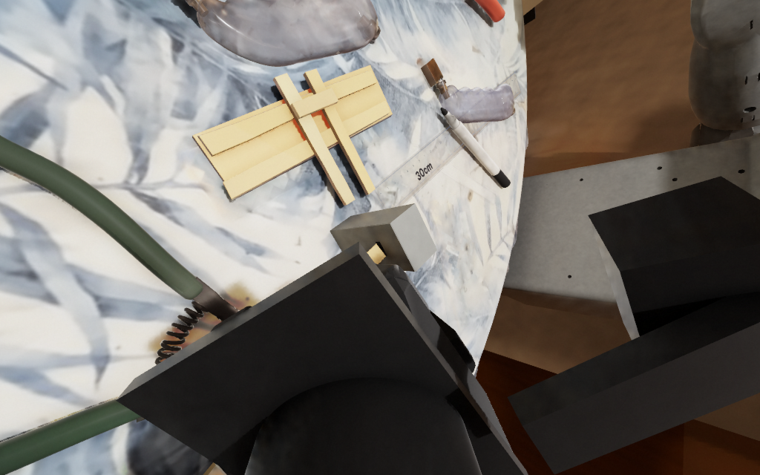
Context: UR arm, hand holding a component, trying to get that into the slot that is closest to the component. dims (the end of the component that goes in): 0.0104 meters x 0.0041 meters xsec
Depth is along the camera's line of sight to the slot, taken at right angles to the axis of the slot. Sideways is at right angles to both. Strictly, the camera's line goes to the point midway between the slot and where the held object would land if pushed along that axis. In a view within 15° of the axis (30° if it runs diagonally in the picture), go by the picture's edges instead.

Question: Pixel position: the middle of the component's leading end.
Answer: (381, 250)
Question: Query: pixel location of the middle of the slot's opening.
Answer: (381, 248)
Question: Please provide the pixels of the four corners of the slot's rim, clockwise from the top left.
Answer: (375, 241), (379, 241), (387, 256), (383, 256)
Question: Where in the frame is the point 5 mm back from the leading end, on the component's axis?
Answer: (375, 255)
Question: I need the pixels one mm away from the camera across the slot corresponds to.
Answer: 0.8
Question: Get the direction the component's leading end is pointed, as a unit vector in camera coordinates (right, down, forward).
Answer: [0.67, -0.63, 0.40]
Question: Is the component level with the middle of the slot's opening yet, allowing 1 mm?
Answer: yes
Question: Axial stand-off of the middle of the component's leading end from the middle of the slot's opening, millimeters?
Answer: 0.8 mm
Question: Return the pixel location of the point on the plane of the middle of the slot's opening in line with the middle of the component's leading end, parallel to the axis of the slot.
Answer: (381, 249)
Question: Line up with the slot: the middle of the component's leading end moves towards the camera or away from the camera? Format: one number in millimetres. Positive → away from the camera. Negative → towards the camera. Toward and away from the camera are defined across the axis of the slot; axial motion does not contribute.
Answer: +0.1
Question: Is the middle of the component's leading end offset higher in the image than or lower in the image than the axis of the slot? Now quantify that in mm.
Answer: 0.3 mm lower
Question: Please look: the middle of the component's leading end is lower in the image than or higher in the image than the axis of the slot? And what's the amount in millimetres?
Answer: 0.3 mm lower
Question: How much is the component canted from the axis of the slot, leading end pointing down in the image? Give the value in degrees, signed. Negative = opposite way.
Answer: -4
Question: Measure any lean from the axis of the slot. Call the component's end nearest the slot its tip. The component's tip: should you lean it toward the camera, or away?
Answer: away
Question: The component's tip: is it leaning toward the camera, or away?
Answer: toward
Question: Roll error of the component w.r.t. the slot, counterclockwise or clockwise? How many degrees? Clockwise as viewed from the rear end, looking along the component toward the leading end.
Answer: Hard to tell from this view: probably between 15° counterclockwise and 44° counterclockwise. A closer look or another angle would help.
